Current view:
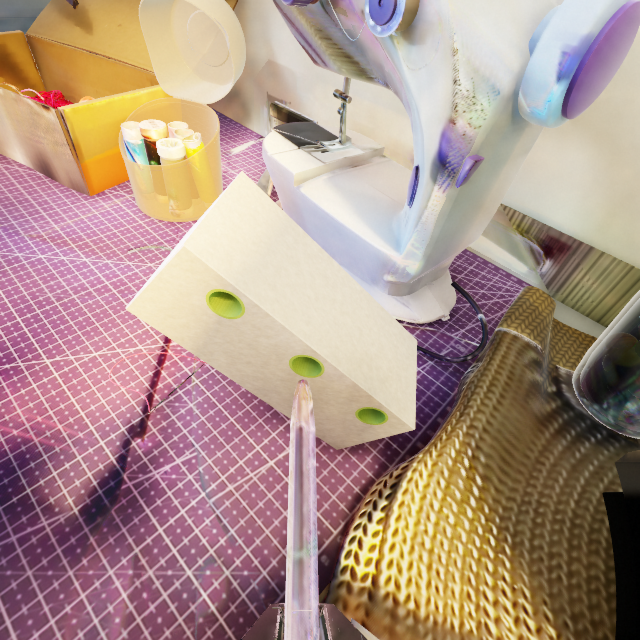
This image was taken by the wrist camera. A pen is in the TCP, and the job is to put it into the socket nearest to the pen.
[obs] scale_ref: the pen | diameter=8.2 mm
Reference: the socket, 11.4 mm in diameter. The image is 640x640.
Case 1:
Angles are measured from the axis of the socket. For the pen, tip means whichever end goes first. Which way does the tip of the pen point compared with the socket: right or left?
Left
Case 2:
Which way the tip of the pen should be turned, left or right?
It should be turned to the right.
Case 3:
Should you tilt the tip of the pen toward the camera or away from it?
away
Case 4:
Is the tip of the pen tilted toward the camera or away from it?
toward
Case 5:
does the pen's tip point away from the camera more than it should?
no
